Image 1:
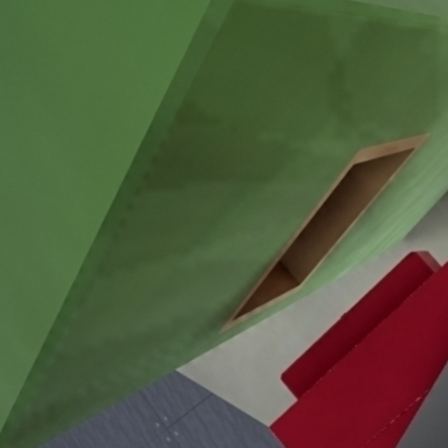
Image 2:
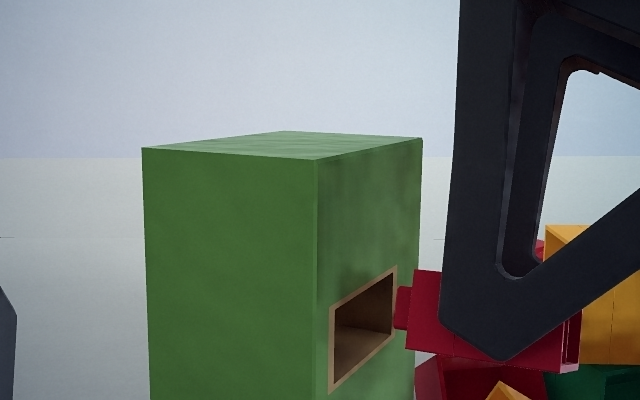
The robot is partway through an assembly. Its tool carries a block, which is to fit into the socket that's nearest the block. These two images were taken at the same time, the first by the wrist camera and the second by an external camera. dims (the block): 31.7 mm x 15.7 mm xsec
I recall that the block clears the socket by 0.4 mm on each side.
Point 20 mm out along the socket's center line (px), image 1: (416, 341)
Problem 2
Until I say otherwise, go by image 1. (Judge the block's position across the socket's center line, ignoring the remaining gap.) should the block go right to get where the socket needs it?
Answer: yes
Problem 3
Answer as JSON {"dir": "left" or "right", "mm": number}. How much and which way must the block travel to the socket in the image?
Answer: {"dir": "right", "mm": 3.7}
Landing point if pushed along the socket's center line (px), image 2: (365, 301)
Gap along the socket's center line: 11.4 mm
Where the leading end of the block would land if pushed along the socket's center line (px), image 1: (296, 248)
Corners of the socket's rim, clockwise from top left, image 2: (334, 309), (393, 271), (391, 335), (333, 384)
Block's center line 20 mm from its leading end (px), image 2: (505, 322)
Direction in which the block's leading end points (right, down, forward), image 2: [-0.89, -0.05, 0.45]
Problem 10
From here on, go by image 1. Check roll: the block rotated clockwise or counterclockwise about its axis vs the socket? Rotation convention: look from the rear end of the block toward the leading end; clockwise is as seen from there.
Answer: Clockwise
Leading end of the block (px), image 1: (352, 311)
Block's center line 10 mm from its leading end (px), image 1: (402, 368)
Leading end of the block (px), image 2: (413, 310)
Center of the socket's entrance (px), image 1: (321, 236)
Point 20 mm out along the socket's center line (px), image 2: (450, 339)
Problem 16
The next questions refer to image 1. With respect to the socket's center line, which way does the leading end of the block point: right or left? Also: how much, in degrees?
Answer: 1 degree right
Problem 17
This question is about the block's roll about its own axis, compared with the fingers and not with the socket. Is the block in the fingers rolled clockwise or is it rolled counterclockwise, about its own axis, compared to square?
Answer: Clockwise
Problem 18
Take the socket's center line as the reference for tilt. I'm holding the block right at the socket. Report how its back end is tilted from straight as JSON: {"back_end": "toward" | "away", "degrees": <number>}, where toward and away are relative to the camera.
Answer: {"back_end": "toward", "degrees": 2}
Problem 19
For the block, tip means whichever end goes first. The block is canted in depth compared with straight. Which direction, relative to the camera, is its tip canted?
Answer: Away from the camera
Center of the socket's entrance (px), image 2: (365, 323)
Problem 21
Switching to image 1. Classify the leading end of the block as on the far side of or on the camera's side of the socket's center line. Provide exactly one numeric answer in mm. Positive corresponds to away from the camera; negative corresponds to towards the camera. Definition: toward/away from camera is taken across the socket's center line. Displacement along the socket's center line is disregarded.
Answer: -3.9
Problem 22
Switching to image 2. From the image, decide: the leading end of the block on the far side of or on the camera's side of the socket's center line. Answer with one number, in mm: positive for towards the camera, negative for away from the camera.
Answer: 2.4
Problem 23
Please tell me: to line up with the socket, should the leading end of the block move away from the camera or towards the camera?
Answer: Away
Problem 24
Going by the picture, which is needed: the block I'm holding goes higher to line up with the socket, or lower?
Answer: lower
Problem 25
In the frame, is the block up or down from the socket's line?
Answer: It's up from the line in the frame.
